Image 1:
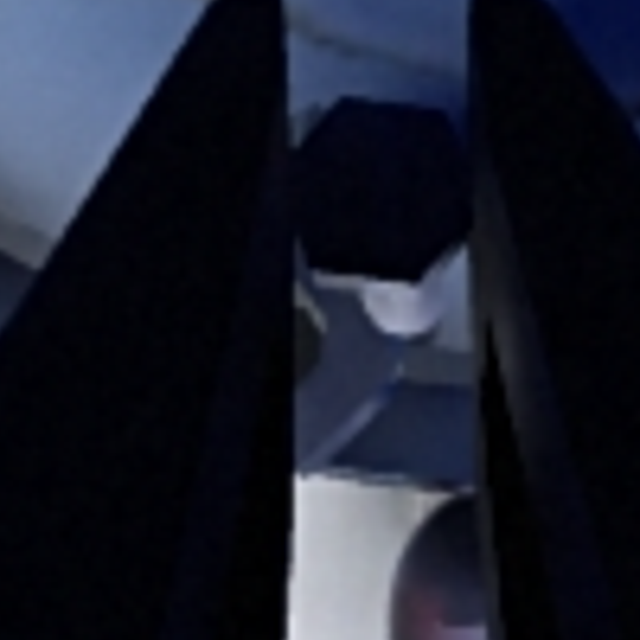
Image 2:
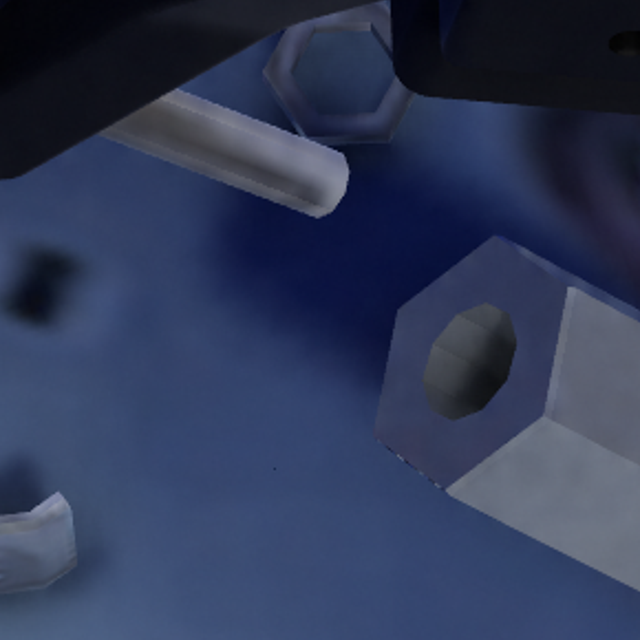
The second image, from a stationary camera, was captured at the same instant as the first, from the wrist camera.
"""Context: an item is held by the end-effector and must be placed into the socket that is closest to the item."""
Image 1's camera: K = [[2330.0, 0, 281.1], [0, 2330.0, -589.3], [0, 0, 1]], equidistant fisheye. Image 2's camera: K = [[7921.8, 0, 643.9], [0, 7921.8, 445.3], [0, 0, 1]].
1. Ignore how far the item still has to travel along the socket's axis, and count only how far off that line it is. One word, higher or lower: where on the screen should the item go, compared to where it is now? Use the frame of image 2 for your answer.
lower
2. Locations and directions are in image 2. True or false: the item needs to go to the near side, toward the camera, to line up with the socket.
True
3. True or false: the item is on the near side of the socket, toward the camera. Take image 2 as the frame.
False
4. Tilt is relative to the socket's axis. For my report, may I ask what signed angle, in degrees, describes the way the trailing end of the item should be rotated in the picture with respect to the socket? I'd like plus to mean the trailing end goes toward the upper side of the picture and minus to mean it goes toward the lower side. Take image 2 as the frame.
+6°
